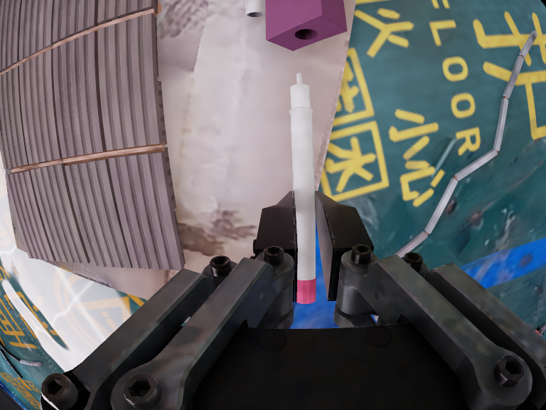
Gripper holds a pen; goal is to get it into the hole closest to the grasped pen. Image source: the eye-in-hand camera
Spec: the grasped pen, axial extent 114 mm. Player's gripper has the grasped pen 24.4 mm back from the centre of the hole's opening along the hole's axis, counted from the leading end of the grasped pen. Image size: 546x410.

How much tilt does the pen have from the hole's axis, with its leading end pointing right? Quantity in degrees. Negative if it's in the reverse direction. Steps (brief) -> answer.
Leading end at [299, 72]
50 mm back along its center line: [303, 169]
If it were straight, that would be at [301, 169]
The difference has a component of 1.8 px right
At about 2.07 px/mm, that's 1.8 / 2.07 = 0.9 mm
Its tail end leans asin(0.9 / 50) = 1° that way, so its leading end points left
Answer: -1
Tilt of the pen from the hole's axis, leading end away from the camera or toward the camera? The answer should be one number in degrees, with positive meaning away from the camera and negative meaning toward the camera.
4
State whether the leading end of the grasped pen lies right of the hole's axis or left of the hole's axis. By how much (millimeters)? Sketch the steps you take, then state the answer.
Leading end at [299, 72], hole at [306, 34]
Gap along the axis ≈ 24.4 mm
Pushed straight in, it lands at [297, 32]
Its miss has a component of 9.0 px left
Scale that way ≈ 1.87 px/mm
Offset = 9.0 / 1.87 = 4.8 mm
Answer: left, 4.8 mm
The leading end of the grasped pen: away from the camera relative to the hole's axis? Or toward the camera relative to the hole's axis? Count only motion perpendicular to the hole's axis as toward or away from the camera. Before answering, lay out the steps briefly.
Leading end at [299, 72], hole at [306, 34]
Gap along the axis ≈ 24.4 mm
Pushed straight in, it lands at [297, 32]
Its miss has a component of 2.5 px toward the camera
Scale that way ≈ 0.86 px/mm
Offset = 2.5 / 0.86 = 2.9 mm
Answer: toward
